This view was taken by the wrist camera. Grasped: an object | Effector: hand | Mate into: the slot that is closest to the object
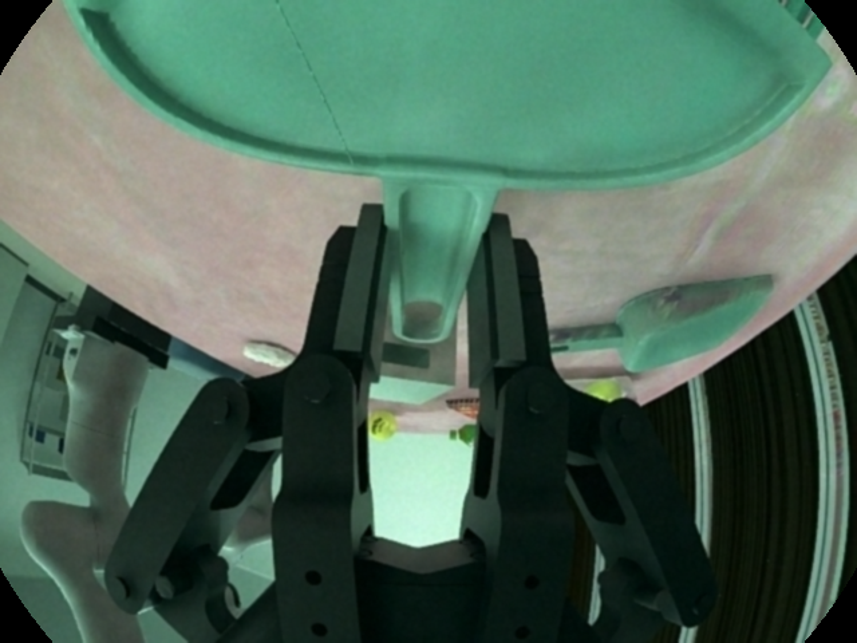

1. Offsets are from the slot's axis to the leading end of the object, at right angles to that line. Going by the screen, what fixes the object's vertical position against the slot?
Bring it lower
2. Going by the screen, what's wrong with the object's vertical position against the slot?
It's high
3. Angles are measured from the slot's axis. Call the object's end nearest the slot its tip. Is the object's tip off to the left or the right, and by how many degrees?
The right, 15.2°
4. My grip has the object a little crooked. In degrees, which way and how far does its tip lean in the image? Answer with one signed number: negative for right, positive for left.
-15.2°
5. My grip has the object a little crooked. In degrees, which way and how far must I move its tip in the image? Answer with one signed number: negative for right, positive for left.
15.2°
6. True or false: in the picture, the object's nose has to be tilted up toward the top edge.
True
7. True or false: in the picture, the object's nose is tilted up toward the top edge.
False
